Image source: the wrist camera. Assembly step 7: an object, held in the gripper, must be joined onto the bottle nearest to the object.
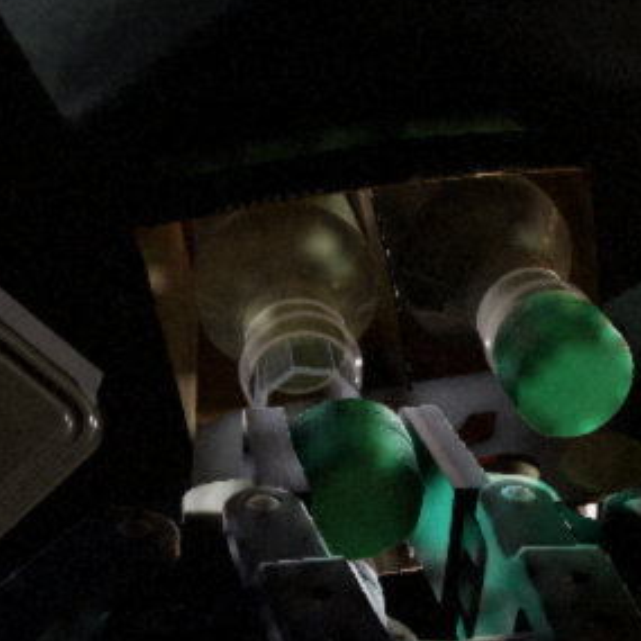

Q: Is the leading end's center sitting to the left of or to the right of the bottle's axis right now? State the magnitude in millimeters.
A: Right, 5.0 mm
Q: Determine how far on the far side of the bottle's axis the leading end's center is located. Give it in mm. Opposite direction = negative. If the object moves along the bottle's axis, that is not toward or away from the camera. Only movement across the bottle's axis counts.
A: 6.6
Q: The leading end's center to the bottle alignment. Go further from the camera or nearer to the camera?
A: Nearer
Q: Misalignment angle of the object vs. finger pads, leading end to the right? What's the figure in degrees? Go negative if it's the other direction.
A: 0
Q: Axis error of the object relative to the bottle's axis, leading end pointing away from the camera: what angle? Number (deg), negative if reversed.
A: -9
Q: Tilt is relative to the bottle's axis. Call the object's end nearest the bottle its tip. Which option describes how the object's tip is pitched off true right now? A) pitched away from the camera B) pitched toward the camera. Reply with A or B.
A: B
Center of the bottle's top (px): [308, 414]
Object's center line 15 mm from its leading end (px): [355, 505]
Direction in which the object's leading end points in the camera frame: [-0.01, -0.56, 0.83]
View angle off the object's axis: 41°
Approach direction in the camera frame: [0.04, -0.43, 0.90]
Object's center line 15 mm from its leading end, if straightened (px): [352, 495]
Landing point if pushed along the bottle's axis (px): [339, 437]
